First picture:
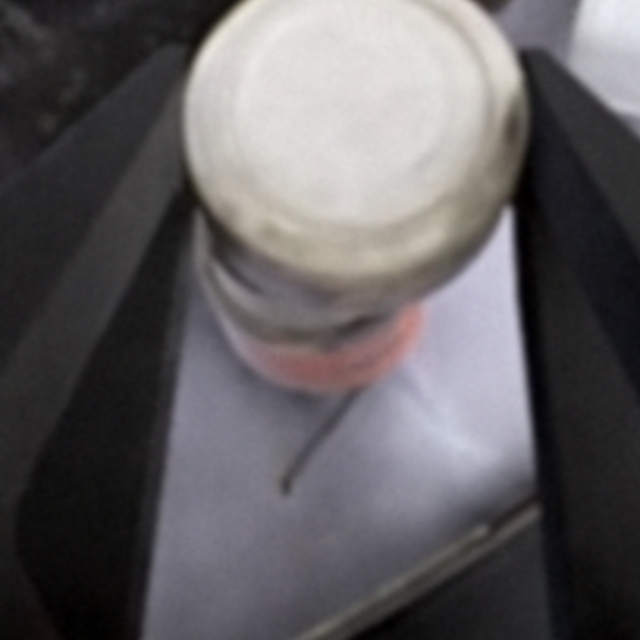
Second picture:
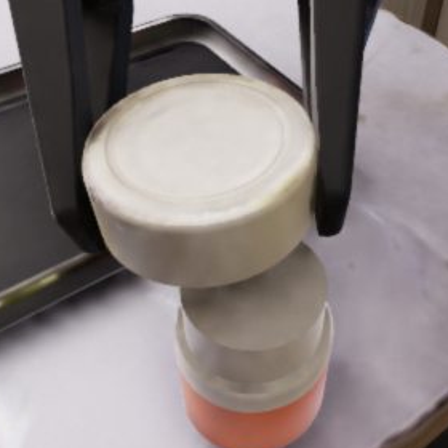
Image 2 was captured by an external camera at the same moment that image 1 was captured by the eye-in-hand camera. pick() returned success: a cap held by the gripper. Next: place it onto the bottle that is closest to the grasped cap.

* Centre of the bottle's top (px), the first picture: (303, 198)
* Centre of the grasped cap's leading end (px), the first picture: (354, 161)
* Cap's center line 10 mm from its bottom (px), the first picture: (354, 120)
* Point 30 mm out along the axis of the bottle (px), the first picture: (272, 77)
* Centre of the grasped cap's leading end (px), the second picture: (209, 201)
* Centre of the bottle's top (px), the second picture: (253, 283)
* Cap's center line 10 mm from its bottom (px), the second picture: (202, 149)
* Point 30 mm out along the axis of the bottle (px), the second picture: (256, 141)
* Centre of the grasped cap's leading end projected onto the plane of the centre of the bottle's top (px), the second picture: (213, 271)
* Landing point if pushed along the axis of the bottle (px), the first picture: (362, 219)
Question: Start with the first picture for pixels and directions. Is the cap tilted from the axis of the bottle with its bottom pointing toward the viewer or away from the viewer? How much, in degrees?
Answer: 1° away
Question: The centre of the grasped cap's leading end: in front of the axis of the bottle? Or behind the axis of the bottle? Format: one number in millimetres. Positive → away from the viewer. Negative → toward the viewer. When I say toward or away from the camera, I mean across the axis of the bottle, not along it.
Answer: -3.9
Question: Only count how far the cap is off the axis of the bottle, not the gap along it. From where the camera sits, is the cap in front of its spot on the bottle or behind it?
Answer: in front
